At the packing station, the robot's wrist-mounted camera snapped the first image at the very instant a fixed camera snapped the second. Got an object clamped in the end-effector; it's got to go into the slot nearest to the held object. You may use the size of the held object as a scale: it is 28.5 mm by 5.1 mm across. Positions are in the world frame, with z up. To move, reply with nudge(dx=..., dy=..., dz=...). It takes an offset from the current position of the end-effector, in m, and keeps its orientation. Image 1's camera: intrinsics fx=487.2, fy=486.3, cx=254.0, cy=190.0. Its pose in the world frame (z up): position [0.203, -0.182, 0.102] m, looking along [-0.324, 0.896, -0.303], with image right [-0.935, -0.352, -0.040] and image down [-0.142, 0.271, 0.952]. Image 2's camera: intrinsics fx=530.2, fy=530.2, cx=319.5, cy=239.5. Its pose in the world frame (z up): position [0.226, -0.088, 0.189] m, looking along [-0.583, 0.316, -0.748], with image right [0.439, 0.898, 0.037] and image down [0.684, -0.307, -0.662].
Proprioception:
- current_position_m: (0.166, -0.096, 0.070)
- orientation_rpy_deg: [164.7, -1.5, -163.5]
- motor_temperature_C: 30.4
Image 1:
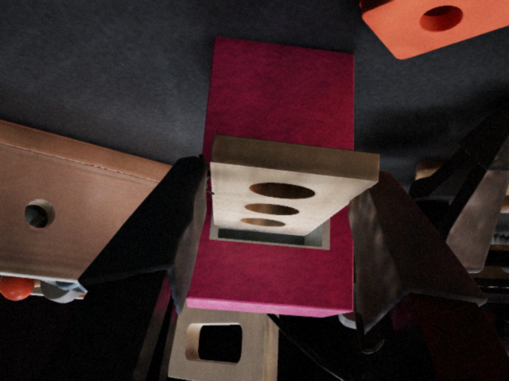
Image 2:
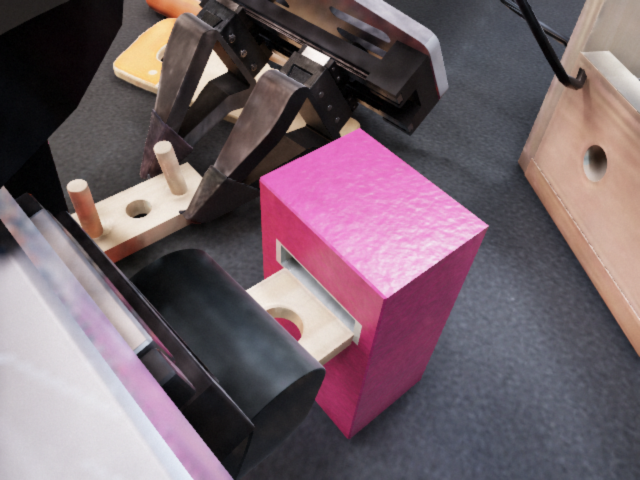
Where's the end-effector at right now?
(0.166, -0.096, 0.070)
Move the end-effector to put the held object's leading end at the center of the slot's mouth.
nudge(dx=-0.004, dy=0.001, dz=0.001)
